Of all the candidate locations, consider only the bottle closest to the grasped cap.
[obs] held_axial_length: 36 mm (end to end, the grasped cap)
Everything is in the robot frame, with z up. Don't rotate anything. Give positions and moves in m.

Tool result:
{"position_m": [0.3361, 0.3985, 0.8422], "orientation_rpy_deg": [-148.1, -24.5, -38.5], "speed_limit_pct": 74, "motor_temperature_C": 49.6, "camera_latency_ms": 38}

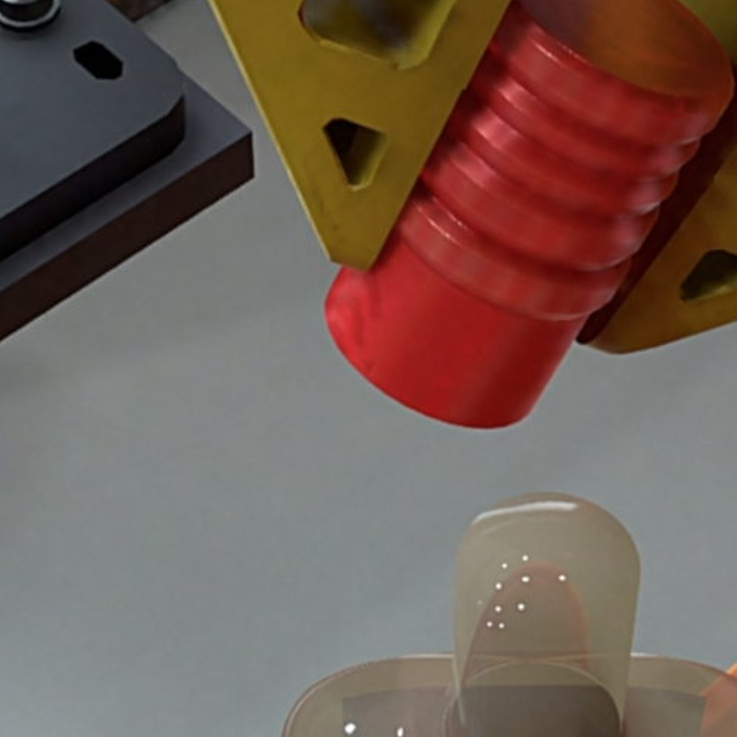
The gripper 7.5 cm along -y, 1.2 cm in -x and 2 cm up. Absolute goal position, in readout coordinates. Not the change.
[0.3241, 0.3235, 0.8622]
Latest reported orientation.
[-148.1, -24.5, -38.5]
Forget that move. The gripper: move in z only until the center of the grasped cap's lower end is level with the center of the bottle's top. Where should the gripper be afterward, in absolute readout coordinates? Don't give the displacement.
[0.3361, 0.3985, 0.8045]
